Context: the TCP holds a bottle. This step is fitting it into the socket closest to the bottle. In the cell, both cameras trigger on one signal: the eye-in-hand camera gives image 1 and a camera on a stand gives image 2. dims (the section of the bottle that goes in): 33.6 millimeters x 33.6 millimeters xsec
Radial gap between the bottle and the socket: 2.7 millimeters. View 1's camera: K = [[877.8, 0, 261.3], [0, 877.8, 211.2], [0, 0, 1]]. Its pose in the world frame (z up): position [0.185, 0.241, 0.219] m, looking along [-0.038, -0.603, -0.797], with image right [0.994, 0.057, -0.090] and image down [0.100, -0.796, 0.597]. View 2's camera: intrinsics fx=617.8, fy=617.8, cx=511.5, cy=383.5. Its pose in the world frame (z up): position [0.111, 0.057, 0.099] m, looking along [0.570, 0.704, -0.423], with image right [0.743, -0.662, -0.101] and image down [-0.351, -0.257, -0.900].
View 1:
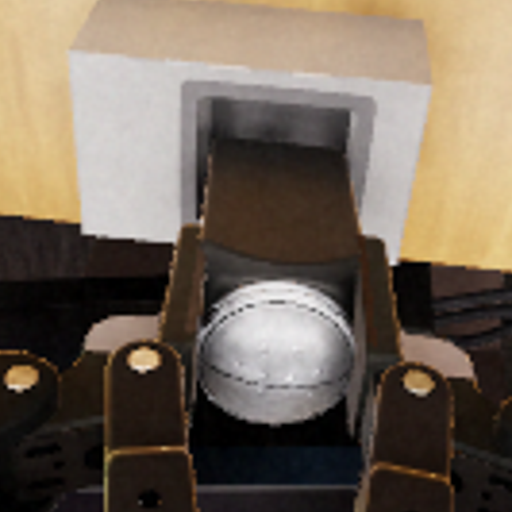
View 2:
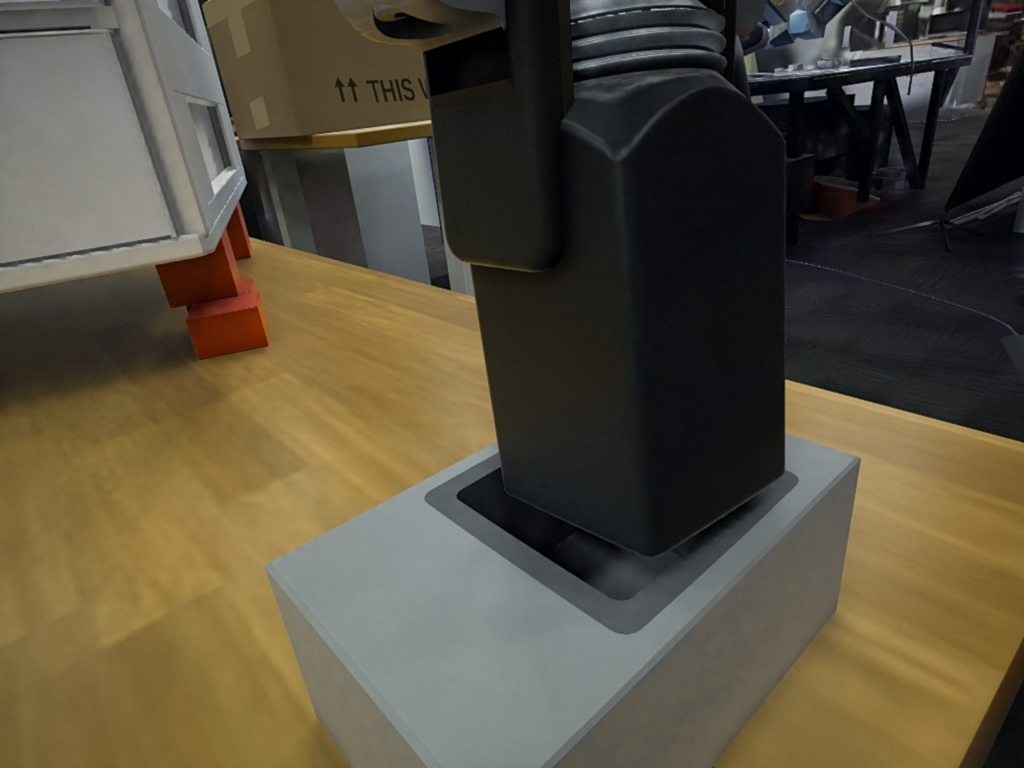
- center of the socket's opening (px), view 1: [272, 169]
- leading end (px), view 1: [271, 200]
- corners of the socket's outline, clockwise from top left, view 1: [196, 94], [359, 110], [340, 237], [194, 222]
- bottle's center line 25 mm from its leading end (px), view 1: [273, 252]
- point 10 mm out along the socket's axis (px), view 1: [268, 192]
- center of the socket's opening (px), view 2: [605, 487]
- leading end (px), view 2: [640, 484]
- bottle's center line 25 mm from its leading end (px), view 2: [628, 335]
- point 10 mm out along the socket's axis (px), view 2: [603, 437]
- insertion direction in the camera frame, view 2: [0.10, 0.90, 0.42]
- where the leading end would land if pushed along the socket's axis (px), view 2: [640, 501]
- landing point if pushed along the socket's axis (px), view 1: [272, 192]
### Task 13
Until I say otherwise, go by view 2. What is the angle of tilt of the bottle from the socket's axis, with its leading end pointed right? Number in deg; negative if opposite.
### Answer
3
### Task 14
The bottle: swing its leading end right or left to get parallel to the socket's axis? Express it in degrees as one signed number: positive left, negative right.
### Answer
3
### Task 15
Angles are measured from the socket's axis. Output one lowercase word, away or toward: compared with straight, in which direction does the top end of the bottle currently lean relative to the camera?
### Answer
away
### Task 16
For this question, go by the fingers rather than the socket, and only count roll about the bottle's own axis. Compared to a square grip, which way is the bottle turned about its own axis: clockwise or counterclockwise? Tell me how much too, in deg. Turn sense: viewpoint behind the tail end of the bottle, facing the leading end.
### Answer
2° clockwise
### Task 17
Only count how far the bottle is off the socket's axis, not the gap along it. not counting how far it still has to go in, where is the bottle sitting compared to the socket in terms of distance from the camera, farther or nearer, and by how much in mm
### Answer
nearer, 4.0 mm
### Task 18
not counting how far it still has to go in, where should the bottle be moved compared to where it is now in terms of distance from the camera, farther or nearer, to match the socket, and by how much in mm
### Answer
farther, 4.0 mm
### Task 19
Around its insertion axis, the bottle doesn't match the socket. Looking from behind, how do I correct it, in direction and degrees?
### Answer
Counter-clockwise by 3°
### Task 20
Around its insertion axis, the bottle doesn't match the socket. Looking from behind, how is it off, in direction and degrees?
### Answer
Clockwise by 3°
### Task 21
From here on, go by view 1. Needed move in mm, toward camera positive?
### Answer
6.9 mm
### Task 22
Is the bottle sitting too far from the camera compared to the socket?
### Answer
Yes
